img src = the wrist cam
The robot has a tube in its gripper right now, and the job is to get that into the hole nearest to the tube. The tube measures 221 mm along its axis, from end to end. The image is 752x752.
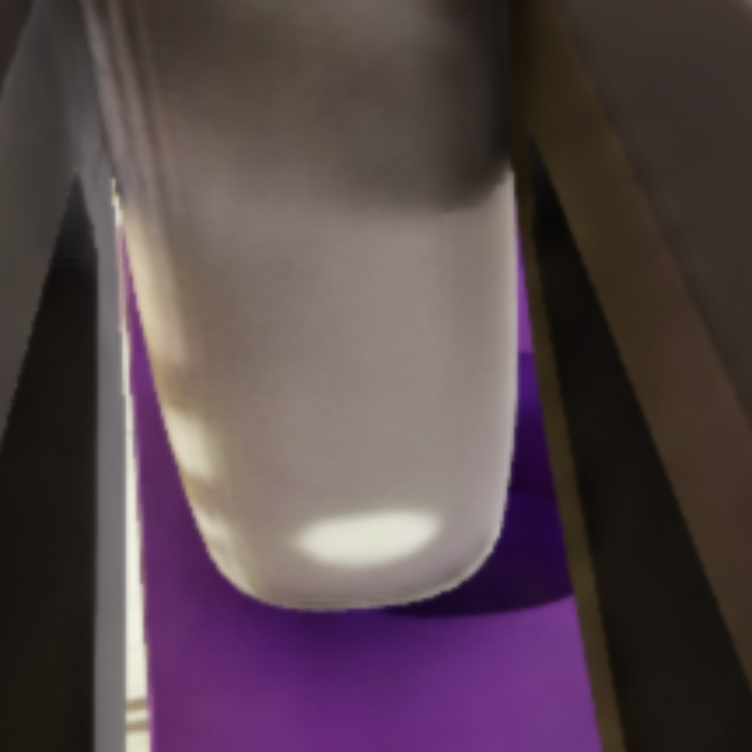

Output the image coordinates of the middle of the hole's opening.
[463, 481]
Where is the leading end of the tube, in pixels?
[352, 494]
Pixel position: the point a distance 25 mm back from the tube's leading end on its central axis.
[332, 327]
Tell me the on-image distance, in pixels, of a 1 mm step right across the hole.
16.0
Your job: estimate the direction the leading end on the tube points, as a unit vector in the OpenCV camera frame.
[0.04, 0.45, 0.89]
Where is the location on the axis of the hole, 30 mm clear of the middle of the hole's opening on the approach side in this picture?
[458, 285]
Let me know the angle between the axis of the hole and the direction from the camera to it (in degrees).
20
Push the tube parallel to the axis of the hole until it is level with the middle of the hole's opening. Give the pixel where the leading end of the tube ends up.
[354, 512]
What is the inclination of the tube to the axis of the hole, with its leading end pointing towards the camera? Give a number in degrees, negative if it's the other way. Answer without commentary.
1
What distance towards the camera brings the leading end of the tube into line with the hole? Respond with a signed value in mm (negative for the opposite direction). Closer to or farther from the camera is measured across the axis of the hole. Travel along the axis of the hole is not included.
-1.5
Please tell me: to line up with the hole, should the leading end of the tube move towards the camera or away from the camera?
away
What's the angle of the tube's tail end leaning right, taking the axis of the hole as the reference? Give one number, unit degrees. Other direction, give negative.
0
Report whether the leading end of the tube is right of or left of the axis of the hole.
left
